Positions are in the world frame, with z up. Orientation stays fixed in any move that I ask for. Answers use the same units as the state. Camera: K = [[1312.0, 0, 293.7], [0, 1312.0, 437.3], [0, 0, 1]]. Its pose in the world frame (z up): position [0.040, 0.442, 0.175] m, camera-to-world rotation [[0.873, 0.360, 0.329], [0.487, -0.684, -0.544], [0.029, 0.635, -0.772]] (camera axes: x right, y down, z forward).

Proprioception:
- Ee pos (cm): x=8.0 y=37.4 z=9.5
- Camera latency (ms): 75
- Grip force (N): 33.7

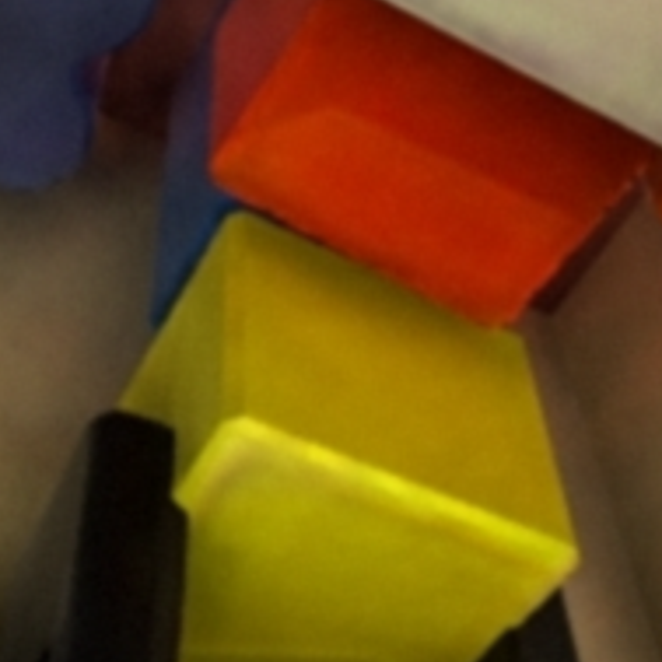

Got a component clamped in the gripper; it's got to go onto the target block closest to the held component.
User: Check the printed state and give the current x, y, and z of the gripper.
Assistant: x=8.0 y=37.4 z=9.5
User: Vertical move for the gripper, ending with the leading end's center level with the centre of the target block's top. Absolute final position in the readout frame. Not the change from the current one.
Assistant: x=8.0 y=37.4 z=7.4
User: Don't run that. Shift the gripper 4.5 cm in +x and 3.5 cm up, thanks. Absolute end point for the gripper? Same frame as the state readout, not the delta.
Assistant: x=12.5 y=37.4 z=13.0
